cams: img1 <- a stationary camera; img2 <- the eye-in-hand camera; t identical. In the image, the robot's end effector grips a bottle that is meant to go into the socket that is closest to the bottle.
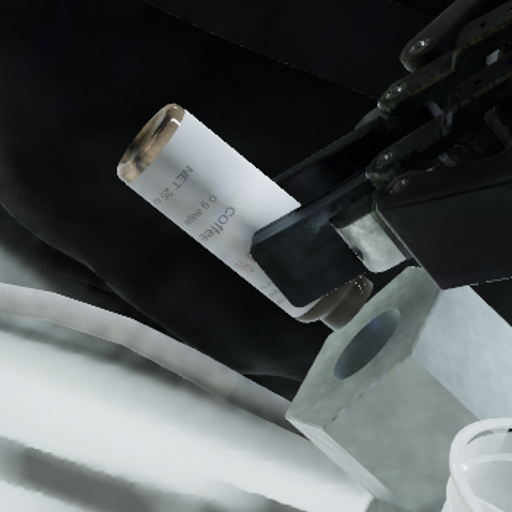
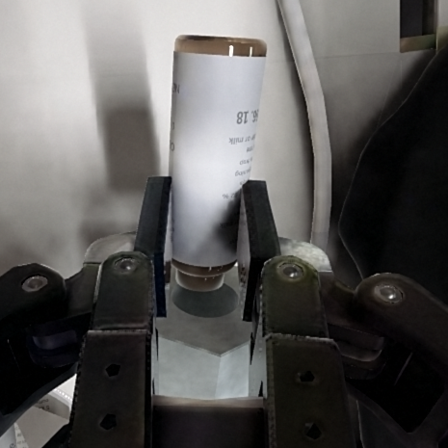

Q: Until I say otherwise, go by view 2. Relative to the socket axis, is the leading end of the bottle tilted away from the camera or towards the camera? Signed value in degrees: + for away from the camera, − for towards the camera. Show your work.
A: If it were straight, the bottle would be seen about 57° from end-on
It's seen about 62° from end-on
Its back end leans 62 - 57 = 5° away from the camera, so its leading end points towards the camera
=> -5
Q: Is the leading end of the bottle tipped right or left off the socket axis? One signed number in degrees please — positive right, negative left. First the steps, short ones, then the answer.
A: Leading end at [199, 279]
50 mm back along its center line: [213, 120]
If it were straight, that would be at [215, 123]
The difference has a component of 1.9 px left
At about 3.67 px/mm, that's 1.9 / 3.67 = 0.5 mm
Its back end leans asin(0.5 / 50) = 1° that way, so its leading end points right
=> 1
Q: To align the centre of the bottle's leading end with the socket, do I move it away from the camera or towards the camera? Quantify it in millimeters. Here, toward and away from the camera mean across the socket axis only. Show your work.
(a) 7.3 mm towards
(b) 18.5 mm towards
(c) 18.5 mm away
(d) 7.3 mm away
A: View 2: leading end at [199, 279], socket at [205, 296]
View 1: leading end at [352, 306], socket at [366, 344]
Let g be the gap along the axis, d the offset away from view 2's camera, and s the offset to the right in view 2
s ≈ -2.6 mm
In view 2 it looks 5.5 mm out along the axis: 0.82 g + 0.57 d + 0.01 s = 5.5
In view 1 it looks -4.8 mm across the axis (down is positive): 0.85 d - 0.53 s = -4.8
Solving: g = 11.8 mm, d = -7.3 mm
=> d
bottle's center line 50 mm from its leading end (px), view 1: [204, 186]
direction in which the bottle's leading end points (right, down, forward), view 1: [0.74, 0.59, 0.33]
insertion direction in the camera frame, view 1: [0.69, 0.63, 0.36]
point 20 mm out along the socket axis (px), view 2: [210, 248]
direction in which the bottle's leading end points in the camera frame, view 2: [-0.05, 0.86, 0.51]
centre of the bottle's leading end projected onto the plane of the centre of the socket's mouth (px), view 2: [196, 307]
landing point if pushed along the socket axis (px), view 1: [383, 335]
